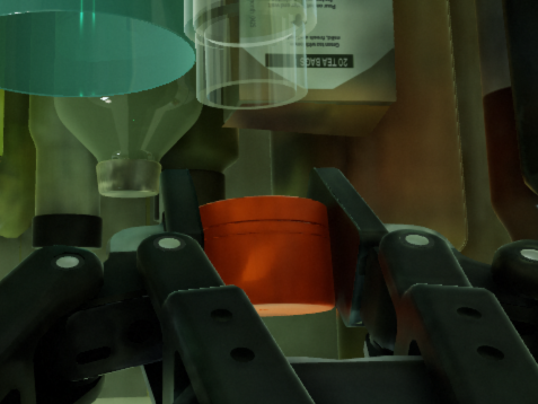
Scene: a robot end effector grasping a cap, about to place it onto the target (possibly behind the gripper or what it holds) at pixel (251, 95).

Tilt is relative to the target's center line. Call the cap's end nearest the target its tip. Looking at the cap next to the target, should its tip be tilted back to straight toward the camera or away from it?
Its tip should be tilted back toward the camera.

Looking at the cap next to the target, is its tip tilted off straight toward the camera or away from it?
Its tip is tilted off away from the camera.

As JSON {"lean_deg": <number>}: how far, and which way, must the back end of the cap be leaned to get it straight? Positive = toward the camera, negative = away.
{"lean_deg": -7}

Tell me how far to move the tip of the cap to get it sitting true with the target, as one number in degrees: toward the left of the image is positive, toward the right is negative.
-2°

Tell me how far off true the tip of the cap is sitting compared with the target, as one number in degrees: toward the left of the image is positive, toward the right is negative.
2°
